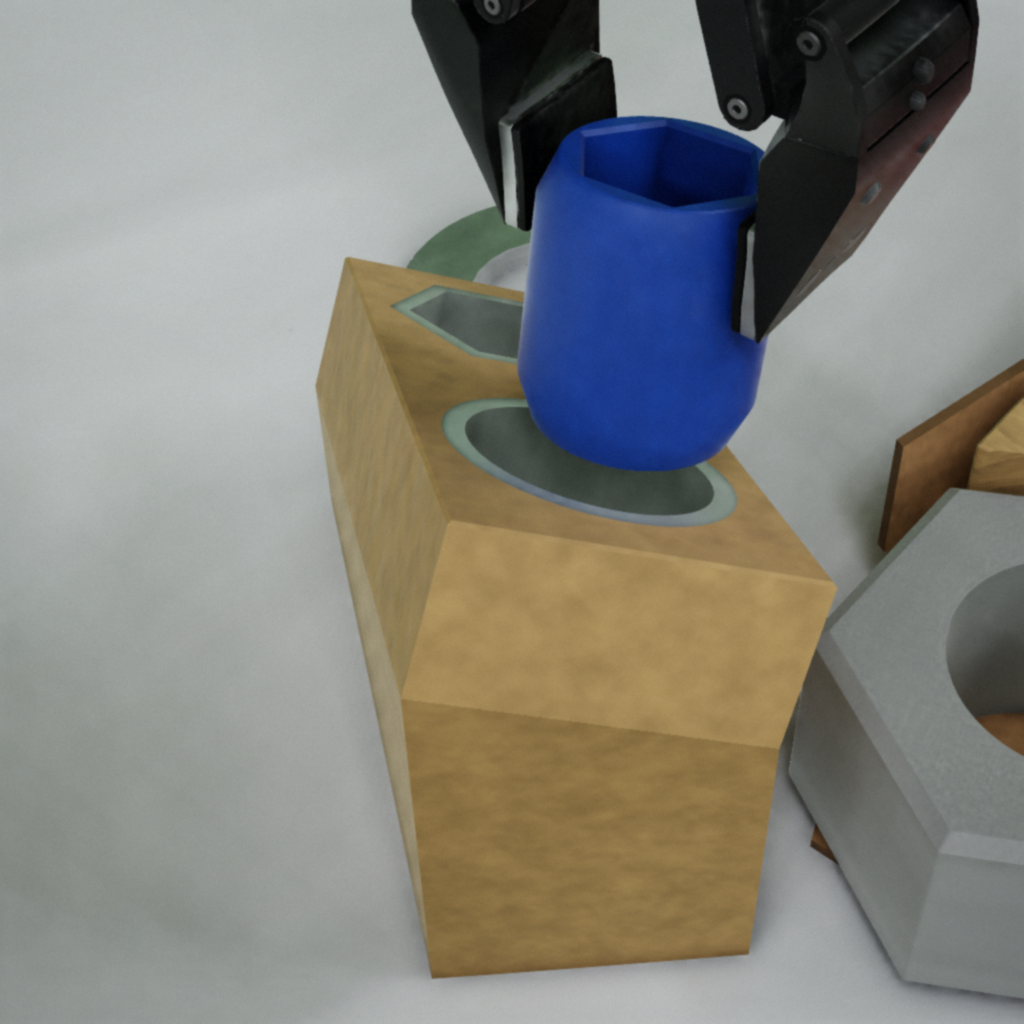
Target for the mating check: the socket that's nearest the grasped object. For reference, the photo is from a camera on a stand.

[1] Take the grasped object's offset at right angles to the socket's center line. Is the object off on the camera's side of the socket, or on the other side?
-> the other side
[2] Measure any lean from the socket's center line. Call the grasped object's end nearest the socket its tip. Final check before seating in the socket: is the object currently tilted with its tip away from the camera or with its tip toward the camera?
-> It is tilted with its tip 15° away from the camera.
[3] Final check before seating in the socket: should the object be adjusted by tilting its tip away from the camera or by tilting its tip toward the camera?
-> It should be adjusted by tilting its tip 15° toward the camera.
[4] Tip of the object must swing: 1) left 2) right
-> 1
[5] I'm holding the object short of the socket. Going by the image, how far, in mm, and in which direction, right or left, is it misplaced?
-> 4.6 mm, right
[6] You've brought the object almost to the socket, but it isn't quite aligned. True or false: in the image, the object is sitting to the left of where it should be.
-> False
